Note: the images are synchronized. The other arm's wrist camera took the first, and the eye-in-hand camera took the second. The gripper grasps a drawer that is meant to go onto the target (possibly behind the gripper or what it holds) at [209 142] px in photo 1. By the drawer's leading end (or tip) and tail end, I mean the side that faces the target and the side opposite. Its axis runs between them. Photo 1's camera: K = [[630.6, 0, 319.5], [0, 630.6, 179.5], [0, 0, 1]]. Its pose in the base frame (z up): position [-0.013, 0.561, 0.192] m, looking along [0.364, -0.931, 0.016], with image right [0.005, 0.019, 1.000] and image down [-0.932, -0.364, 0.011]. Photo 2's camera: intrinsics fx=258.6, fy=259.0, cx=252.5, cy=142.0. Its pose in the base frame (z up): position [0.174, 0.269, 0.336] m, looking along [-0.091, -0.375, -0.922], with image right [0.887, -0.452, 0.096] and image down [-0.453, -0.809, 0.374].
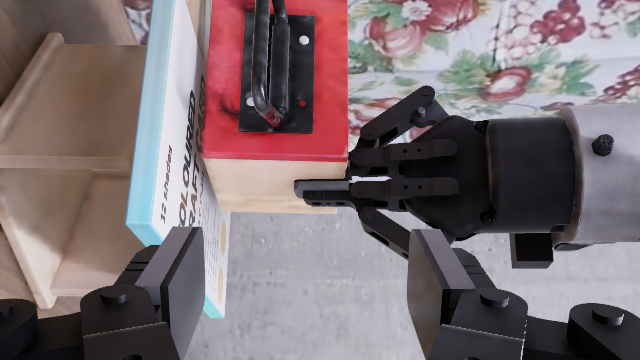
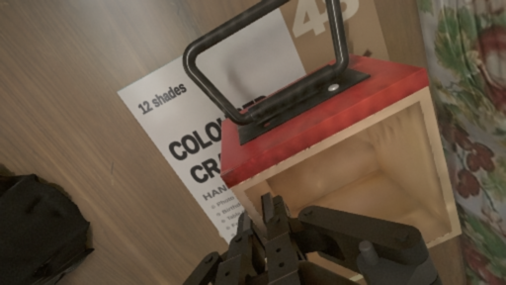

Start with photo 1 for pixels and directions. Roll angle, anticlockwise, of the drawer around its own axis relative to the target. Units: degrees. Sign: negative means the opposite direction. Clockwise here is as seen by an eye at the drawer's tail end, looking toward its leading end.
1
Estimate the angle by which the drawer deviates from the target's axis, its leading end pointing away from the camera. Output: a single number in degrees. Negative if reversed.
-1
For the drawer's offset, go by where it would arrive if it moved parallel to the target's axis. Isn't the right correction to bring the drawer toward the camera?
No
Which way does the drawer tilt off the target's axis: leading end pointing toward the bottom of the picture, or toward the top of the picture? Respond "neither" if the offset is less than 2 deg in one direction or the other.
neither
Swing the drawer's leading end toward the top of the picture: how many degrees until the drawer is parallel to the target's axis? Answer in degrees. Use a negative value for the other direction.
-1
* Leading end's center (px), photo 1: [217, 111]
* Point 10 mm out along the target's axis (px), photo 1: [223, 142]
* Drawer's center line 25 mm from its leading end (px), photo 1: [252, 112]
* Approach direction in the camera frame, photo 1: [-1.00, -0.01, -0.02]
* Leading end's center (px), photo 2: [310, 146]
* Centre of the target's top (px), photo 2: [302, 167]
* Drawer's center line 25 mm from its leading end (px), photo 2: [319, 158]
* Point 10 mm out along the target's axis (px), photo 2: [304, 172]
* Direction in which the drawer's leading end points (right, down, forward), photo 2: [-0.10, -0.40, 0.91]
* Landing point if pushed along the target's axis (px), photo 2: [307, 143]
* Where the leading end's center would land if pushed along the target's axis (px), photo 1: [207, 111]
